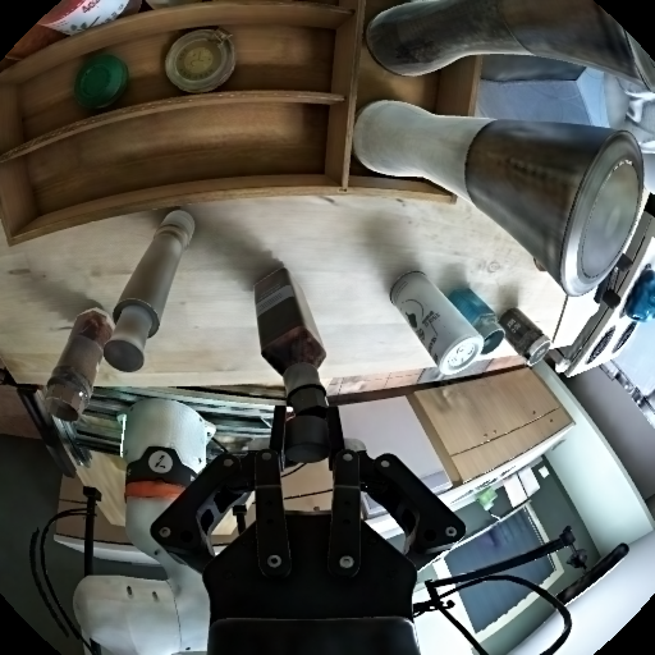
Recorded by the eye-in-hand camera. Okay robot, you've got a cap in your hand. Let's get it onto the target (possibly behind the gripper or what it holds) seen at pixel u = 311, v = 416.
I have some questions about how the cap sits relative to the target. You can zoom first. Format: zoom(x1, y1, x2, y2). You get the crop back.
zoom(260, 360, 390, 490)
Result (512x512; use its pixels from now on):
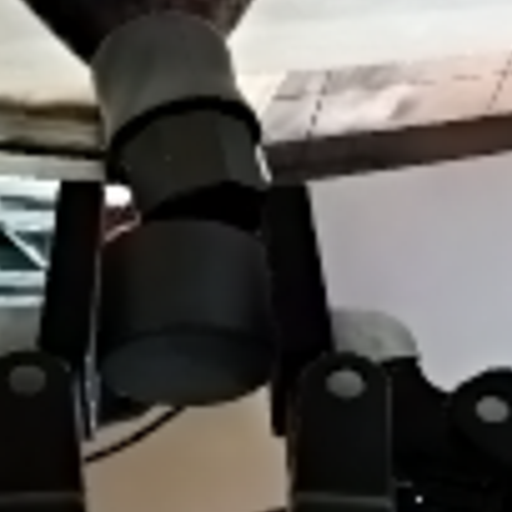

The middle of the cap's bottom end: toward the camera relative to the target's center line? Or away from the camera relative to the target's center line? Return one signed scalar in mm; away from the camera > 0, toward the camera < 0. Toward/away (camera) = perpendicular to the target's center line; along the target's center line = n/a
1

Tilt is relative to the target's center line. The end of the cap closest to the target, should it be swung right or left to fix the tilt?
It should be swung left.

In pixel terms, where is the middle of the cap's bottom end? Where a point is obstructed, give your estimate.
(184, 266)

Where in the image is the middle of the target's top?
(205, 221)

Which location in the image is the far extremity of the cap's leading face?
(196, 307)

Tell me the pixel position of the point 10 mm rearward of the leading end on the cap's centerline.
(185, 322)

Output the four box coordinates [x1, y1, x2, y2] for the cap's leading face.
[97, 218, 270, 308]

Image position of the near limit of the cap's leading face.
(171, 218)

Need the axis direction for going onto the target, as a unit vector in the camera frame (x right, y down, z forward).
[-0.26, -0.63, 0.73]

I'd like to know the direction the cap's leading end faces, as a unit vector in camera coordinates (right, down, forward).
[-0.05, -0.63, 0.78]

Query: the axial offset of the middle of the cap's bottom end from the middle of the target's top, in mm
6 mm

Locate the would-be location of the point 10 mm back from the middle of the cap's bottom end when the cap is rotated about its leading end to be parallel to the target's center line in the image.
(199, 321)

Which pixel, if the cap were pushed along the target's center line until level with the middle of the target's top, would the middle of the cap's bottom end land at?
(175, 232)

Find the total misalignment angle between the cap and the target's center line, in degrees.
12 deg
